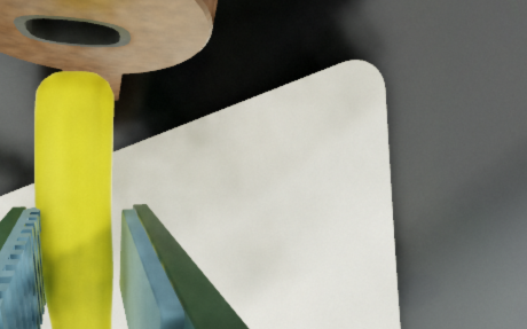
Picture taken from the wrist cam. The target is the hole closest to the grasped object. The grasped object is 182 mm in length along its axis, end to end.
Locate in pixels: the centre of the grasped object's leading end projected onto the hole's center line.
(69,72)

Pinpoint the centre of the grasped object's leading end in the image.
(70,73)

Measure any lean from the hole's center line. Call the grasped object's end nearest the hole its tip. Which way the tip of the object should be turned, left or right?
It should be turned to the right.

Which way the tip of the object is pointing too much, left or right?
It points too much to the left.

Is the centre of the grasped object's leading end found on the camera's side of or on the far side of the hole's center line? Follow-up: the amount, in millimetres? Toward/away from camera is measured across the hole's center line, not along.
0 mm

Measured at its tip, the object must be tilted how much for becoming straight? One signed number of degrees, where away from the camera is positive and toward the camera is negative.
-13°

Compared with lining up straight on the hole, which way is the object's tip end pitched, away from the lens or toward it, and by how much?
Away from the lens, 13°

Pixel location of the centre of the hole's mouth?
(72,33)

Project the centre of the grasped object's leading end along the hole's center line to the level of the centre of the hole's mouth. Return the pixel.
(73,33)
